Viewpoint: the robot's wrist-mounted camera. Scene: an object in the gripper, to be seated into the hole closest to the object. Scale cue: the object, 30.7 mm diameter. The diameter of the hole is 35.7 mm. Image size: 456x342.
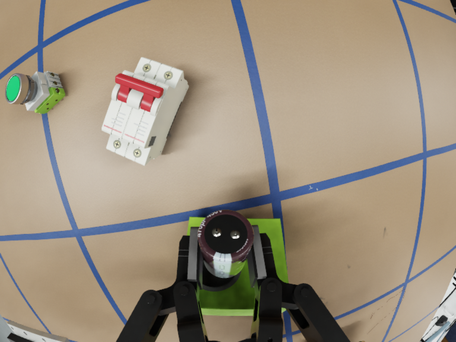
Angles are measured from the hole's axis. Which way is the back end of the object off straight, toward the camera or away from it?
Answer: Toward the camera, by 7°.
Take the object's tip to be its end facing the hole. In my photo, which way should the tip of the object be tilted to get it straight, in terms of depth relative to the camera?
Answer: Toward the camera
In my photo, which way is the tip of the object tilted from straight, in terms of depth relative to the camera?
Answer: Away from the camera
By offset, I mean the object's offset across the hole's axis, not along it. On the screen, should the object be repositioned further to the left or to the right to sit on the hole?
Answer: It should be repositioned further to the left.
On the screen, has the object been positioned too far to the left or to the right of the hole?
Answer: It has been positioned too far to the right.
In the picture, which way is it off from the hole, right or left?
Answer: right
